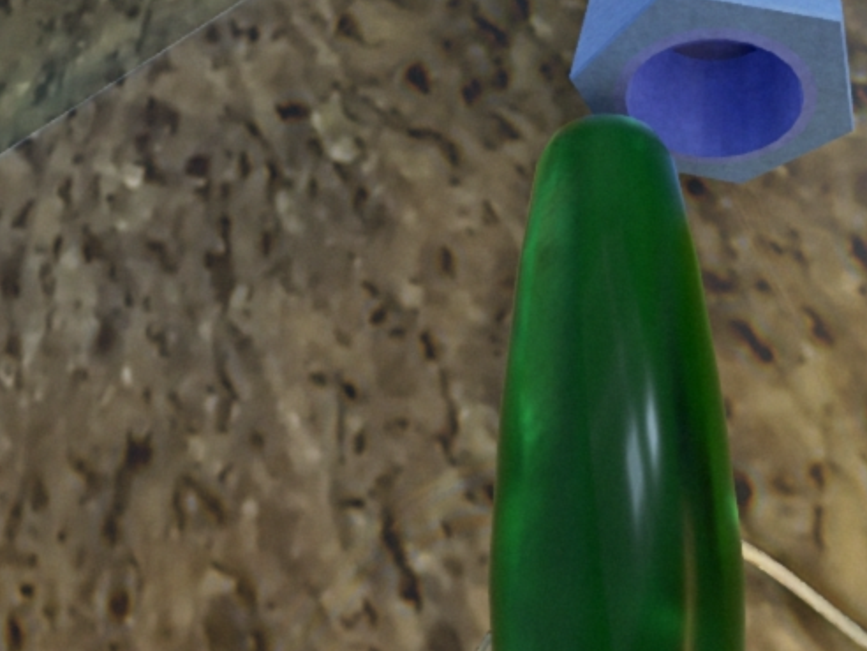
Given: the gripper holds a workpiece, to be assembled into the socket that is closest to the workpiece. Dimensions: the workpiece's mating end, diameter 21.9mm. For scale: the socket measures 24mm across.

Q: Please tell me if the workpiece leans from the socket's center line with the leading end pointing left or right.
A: Left

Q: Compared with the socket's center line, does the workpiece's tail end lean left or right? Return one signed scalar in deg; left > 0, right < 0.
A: -10

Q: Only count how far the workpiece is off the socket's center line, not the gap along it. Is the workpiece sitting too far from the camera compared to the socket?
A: Yes

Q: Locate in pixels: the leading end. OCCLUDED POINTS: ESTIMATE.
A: (604, 141)

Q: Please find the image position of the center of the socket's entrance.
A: (710, 106)

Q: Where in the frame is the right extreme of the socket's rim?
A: (800, 115)

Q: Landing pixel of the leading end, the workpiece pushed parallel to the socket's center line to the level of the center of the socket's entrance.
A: (610, 110)

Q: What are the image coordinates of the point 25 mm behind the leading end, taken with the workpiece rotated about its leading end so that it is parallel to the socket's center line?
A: (572, 309)

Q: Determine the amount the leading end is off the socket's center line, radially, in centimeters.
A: 1.5 cm
